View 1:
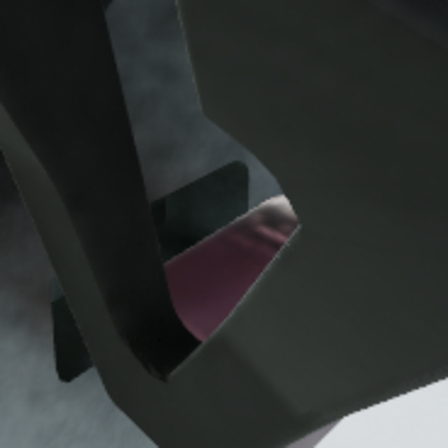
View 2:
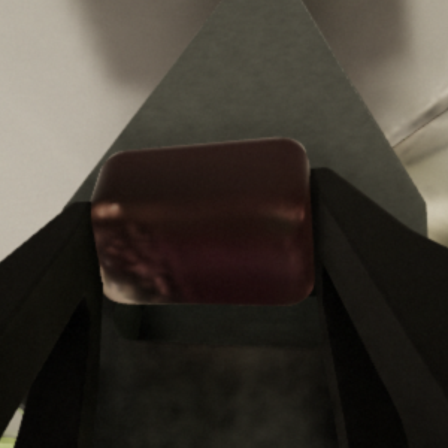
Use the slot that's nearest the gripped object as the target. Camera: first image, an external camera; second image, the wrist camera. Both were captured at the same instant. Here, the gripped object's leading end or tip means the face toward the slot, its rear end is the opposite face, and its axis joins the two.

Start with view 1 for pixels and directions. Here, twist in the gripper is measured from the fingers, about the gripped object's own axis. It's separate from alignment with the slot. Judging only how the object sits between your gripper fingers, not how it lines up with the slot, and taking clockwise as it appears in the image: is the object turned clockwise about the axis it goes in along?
Yes
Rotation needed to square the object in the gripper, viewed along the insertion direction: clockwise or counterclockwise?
Counterclockwise
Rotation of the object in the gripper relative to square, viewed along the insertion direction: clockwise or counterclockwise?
Clockwise
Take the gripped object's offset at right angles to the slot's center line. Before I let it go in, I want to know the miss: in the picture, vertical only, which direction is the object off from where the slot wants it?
Down
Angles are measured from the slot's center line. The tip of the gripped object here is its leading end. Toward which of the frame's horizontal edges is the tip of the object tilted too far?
Toward the top edge
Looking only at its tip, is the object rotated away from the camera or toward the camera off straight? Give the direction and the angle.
Toward the camera, 7°
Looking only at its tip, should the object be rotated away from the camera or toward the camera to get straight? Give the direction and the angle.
Away from the camera, 7°
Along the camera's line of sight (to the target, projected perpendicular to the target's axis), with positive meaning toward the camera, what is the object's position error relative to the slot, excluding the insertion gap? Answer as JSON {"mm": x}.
{"mm": -2}
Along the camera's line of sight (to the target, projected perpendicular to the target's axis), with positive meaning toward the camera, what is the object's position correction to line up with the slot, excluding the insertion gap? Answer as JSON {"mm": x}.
{"mm": 2}
